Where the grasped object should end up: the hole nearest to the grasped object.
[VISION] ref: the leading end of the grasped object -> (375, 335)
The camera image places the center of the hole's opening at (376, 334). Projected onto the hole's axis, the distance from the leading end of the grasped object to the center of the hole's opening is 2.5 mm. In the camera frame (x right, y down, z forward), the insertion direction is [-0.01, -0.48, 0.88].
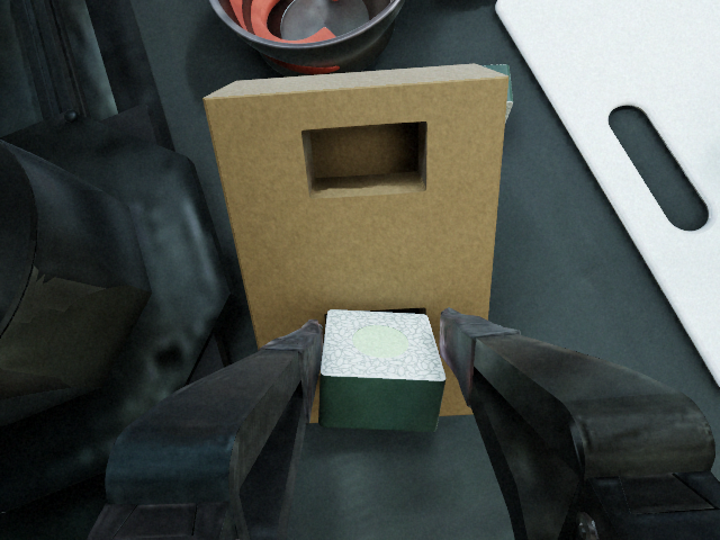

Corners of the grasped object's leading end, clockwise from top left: (327, 308), (427, 313), (420, 360), (325, 355)
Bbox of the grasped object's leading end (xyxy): [325, 308, 427, 360]
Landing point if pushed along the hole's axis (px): (375, 331)

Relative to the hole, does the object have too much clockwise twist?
Yes.

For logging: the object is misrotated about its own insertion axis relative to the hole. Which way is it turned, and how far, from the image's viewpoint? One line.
clockwise 7.6 degrees

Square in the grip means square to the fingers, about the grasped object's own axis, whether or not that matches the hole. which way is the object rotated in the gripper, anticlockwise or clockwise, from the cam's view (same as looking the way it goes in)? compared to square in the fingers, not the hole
clockwise

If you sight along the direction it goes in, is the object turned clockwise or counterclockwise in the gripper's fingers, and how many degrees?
Clockwise, 6.8 degrees

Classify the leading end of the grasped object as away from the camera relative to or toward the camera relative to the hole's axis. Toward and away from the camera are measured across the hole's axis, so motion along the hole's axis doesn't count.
Toward

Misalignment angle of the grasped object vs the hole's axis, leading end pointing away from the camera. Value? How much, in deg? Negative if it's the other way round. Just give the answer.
2.9

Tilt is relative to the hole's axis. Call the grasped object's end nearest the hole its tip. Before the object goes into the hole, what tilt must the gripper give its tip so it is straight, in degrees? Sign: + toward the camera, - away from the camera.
+2.9°

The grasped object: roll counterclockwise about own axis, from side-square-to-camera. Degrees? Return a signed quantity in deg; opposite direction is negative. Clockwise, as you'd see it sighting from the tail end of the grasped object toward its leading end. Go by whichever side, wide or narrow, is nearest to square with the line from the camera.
-8.1
